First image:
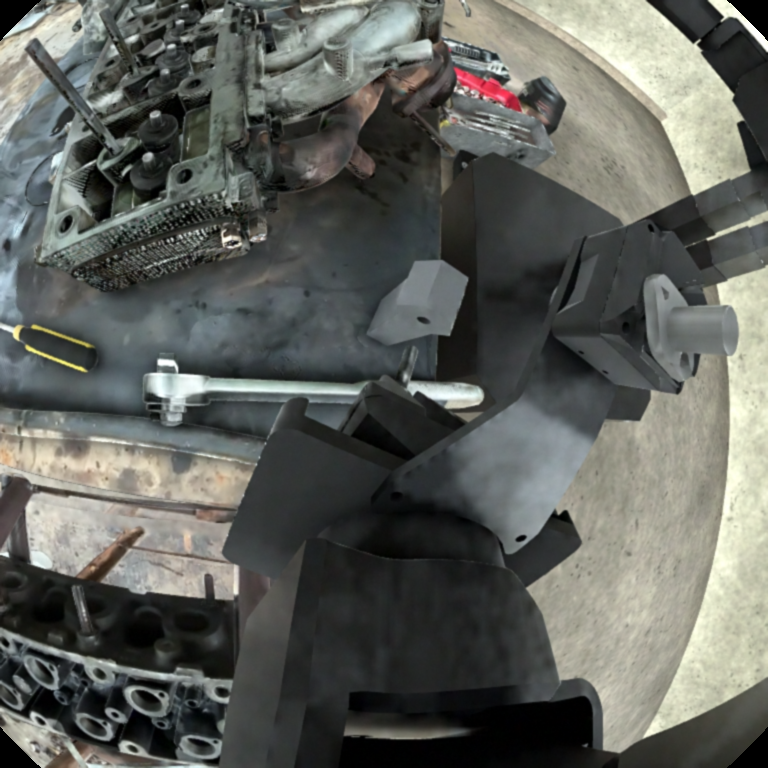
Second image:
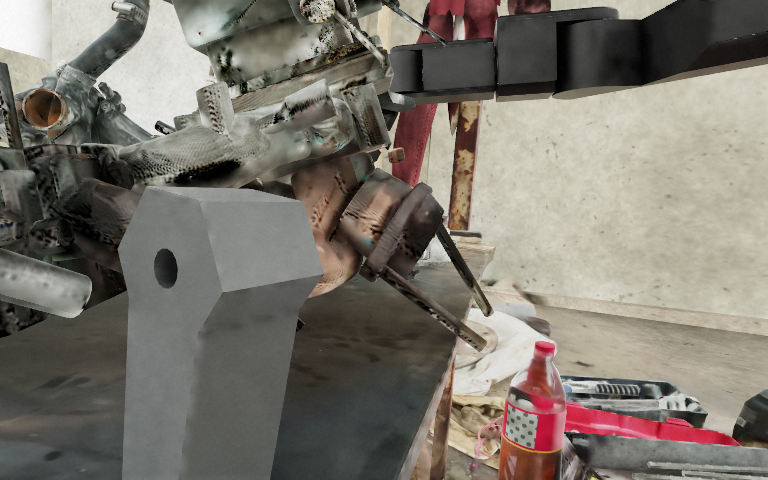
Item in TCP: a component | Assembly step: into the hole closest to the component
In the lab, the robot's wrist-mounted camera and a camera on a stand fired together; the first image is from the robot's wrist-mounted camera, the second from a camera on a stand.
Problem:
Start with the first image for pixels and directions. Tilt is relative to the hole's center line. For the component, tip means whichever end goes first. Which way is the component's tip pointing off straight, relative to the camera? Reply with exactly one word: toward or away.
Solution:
away
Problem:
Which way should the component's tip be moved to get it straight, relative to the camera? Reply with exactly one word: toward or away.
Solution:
toward
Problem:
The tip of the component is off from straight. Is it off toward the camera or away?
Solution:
away
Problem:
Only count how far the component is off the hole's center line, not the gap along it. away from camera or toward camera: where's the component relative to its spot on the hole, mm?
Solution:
away from camera, 3.5 mm
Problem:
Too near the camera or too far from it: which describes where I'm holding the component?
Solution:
Too far from it.
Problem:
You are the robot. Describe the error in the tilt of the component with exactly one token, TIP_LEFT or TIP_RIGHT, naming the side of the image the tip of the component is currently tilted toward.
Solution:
TIP_LEFT
